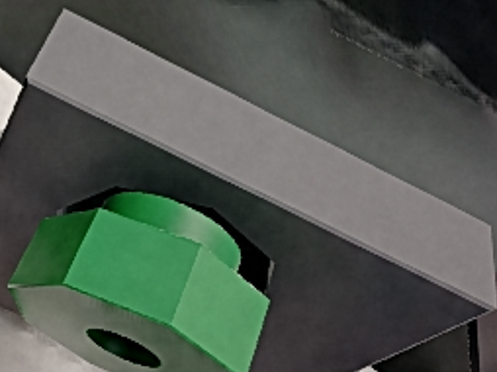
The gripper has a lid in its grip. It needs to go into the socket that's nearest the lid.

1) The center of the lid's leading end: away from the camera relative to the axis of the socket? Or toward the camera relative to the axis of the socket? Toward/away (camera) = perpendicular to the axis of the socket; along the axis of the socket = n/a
Toward
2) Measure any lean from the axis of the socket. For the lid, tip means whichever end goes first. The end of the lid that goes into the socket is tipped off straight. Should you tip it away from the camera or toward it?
away
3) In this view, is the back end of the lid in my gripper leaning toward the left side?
Yes
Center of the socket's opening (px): x=161, y=260
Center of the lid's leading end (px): x=170, y=233
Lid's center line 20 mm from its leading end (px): x=130, y=332
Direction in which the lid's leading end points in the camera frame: [0.38, -0.76, 0.53]
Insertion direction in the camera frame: [0.27, -0.70, 0.66]
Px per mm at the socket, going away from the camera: 2.4
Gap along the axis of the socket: 4.4 mm
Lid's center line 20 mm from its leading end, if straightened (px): x=142, y=330
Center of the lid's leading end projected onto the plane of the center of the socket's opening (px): x=175, y=214
